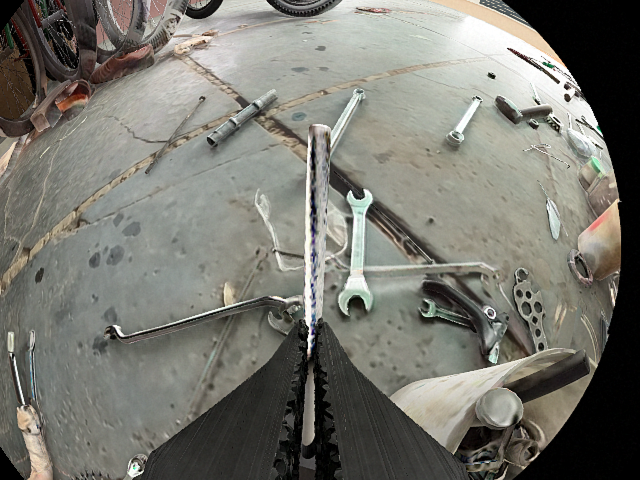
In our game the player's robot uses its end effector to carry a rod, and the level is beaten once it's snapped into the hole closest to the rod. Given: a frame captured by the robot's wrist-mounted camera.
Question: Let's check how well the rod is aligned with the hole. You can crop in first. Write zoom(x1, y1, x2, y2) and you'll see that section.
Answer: zoom(240, 350, 360, 470)
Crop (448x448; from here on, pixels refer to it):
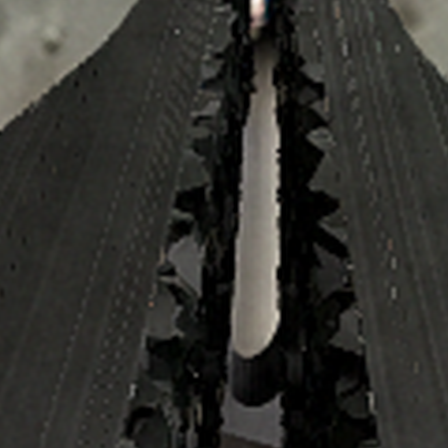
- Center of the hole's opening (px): [260, 366]
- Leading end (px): [255, 326]
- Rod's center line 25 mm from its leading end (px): [258, 239]
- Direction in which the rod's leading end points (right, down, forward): [-0.04, 0.96, 0.29]
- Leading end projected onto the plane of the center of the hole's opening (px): [255, 382]

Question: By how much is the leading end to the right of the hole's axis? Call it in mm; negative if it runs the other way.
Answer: -0.9

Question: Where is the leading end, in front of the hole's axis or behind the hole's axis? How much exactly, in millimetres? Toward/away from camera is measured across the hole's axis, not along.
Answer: 3.3 mm in front

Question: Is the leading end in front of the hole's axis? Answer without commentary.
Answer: Yes

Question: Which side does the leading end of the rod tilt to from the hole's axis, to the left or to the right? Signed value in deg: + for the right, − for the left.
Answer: -1

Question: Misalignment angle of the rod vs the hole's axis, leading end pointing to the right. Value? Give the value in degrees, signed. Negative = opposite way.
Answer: -1
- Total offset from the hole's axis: 3.5 mm
